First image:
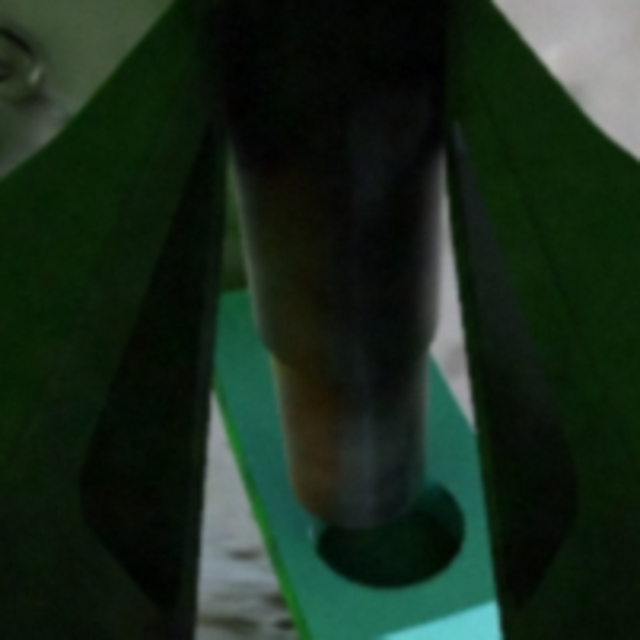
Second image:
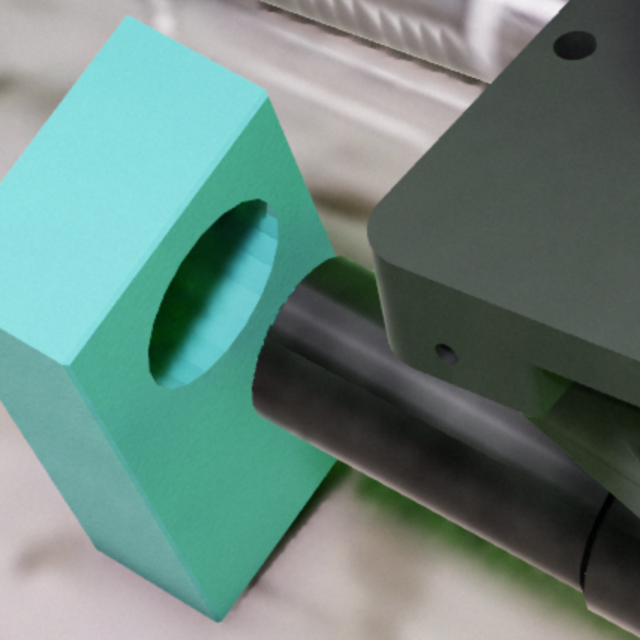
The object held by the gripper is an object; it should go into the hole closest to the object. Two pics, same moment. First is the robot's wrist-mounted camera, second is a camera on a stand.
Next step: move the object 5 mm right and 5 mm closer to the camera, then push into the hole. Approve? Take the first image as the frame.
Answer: Yes. It's already straight, so go ahead.
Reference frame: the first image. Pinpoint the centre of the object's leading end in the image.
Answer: [358, 477]
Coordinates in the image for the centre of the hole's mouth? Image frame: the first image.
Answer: [387, 526]
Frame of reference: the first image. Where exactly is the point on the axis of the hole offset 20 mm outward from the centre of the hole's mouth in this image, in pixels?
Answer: [389, 471]
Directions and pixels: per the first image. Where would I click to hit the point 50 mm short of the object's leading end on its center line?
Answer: [346, 295]
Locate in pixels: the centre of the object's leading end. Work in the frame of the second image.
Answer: [299, 335]
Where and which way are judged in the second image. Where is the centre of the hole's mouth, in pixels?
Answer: [214, 294]
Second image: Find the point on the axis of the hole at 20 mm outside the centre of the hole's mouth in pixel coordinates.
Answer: [355, 375]
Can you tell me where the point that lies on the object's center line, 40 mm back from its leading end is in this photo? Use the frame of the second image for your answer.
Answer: [593, 491]
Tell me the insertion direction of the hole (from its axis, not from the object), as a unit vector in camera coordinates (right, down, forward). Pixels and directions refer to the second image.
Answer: [-0.80, -0.46, 0.39]
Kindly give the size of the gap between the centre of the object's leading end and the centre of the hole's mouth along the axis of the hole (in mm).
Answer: 9 mm
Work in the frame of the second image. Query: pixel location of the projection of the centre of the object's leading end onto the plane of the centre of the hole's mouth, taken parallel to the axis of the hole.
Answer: [238, 300]
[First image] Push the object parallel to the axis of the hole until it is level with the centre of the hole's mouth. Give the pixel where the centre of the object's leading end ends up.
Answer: [358, 501]
